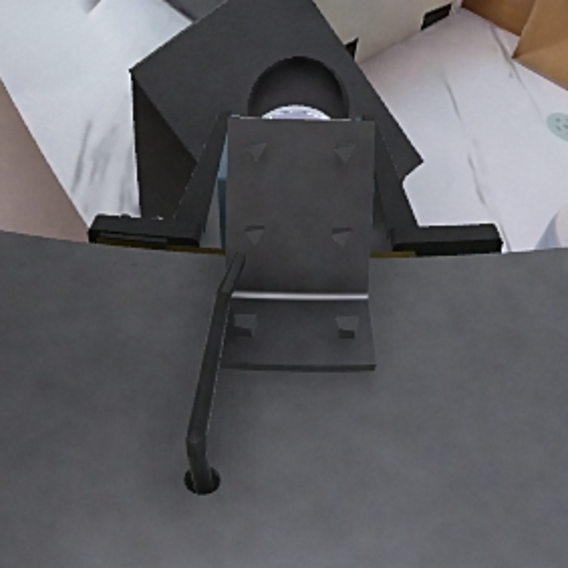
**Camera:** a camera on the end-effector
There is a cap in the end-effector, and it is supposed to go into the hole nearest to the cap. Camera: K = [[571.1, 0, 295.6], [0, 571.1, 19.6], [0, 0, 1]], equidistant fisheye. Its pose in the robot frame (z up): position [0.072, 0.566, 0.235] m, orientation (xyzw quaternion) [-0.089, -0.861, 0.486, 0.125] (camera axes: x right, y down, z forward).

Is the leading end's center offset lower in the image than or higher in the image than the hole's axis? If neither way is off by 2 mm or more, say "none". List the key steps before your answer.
Leading end at x=295, y=157, hole at x=299, y=108
Gap along the axis ≈ 16.6 mm
Pushed straight in, it lands at x=286, y=148
Its miss has a component of 39.4 px toward the bottom of the picture
Scale that way ≈ 2.53 px/mm
Offset = 39.4 / 2.53 = 15.6 mm
Final answer: lower
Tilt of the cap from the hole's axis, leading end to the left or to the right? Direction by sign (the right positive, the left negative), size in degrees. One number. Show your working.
Leading end at x=295, y=157
10 mm back along its center line: x=295, y=164
If it were straight, that would be at x=300, y=163
The difference has a component of 5.5 px to the left
At about 2.86 px/mm, that's 5.5 / 2.86 = 1.9 mm
Its back end leans asin(1.9 / 10) = 11° that way, so its leading end points to the right
Final answer: 11
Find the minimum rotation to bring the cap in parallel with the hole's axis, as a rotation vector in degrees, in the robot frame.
[1, -6, 9]
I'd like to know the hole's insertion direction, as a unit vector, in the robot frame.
[-0.10, -0.84, -0.53]
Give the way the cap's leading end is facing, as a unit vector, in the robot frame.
[-0.29, -0.82, -0.49]
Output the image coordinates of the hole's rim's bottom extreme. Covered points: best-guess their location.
x=299, y=159
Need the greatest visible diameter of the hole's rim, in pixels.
104 px
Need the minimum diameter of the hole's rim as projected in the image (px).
100 px
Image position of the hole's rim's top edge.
x=299, y=56
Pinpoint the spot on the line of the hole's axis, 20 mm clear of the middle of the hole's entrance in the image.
x=311, y=115
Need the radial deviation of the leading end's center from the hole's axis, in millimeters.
16.4 mm
